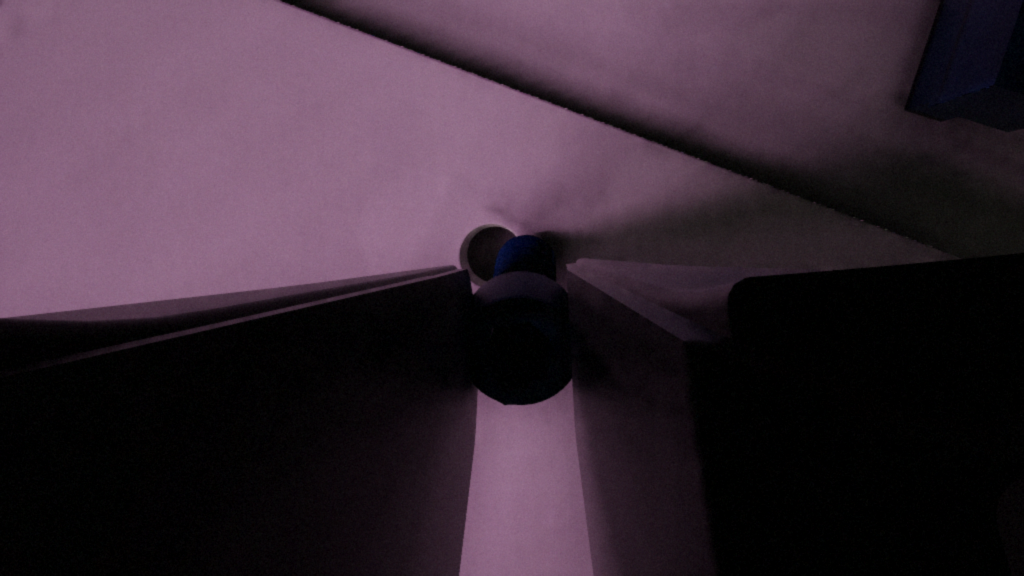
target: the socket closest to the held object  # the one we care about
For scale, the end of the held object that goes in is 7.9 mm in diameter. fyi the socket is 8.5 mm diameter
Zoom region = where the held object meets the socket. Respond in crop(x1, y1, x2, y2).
crop(450, 180, 650, 380)
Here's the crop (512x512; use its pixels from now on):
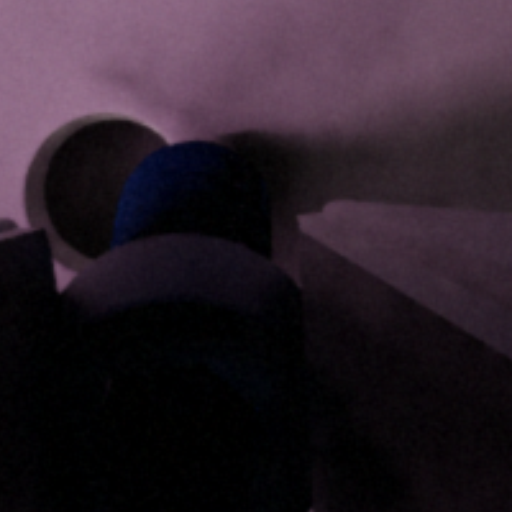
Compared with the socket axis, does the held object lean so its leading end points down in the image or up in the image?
up
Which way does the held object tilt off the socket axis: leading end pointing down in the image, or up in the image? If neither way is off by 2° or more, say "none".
up
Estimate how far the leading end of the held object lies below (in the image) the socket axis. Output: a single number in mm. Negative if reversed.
0.7
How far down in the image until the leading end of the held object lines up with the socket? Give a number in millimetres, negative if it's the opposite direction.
-0.7
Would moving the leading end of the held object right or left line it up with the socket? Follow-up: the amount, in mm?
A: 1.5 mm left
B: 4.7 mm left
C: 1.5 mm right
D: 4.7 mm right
B
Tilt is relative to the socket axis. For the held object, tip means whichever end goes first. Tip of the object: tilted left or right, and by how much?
Right by 2°
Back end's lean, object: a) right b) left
b
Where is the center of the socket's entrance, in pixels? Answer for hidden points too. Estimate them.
(107, 195)
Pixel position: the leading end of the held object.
(194, 209)
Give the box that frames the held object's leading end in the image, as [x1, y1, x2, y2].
[119, 136, 270, 279]
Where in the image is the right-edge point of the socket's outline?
(188, 195)
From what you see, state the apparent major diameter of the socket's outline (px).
162
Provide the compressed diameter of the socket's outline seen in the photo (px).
158
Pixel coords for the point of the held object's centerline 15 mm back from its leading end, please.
(186, 319)
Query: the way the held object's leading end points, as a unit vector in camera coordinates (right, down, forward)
[0.04, -0.36, 0.93]
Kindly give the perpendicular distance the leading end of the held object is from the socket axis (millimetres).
4.8
